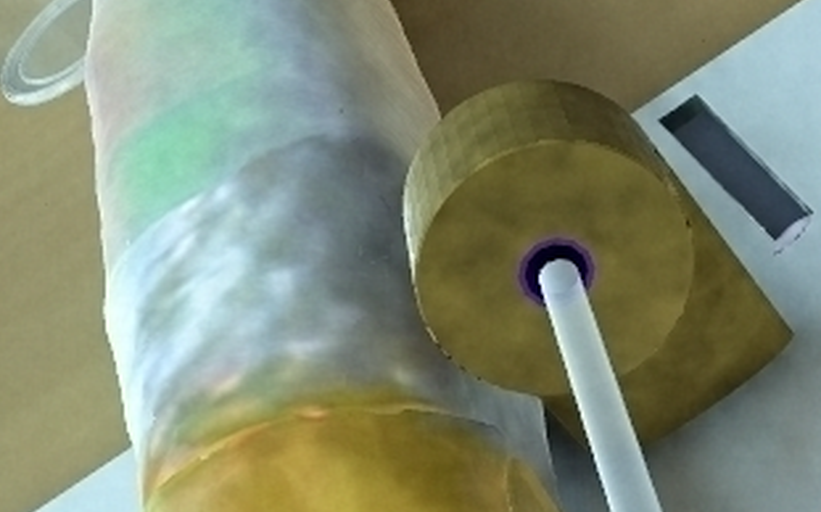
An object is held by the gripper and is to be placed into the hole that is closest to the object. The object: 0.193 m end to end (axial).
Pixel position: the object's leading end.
x=558, y=276
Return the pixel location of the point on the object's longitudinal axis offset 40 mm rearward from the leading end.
x=613, y=441
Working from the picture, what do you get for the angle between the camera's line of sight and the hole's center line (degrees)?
27 degrees
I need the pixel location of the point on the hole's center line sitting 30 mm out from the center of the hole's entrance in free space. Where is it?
x=586, y=368
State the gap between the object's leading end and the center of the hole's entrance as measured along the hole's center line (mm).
8.4 mm
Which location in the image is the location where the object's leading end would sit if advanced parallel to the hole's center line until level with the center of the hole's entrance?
x=551, y=252
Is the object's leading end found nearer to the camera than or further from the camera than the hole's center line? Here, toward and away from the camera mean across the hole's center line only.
Nearer
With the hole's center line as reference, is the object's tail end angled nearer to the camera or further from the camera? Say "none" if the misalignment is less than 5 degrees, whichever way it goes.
Further
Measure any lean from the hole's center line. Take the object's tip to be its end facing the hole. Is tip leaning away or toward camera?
toward
